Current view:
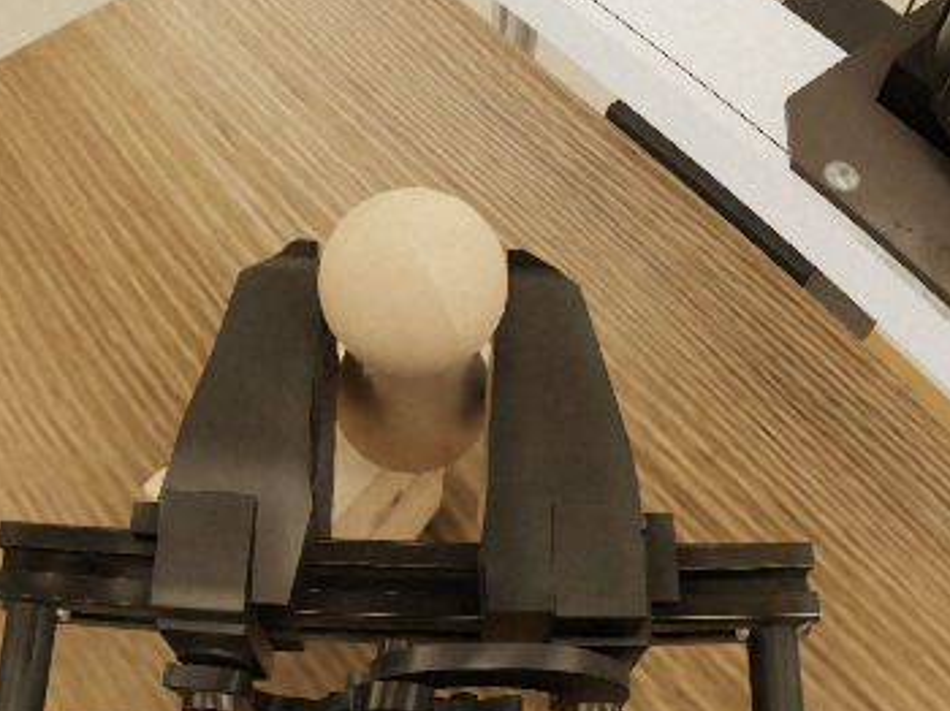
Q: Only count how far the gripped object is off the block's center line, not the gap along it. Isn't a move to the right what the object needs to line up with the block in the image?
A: No
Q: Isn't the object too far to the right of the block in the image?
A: Yes
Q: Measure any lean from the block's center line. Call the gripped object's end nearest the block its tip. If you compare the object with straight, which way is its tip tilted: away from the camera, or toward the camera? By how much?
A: Away from the camera, 15 degrees
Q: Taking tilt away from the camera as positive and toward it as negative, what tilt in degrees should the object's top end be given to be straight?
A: +15°
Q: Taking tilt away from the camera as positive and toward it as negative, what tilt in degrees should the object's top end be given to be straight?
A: +15°
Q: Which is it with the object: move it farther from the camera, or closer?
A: Move it farther from the camera, 6 mm.
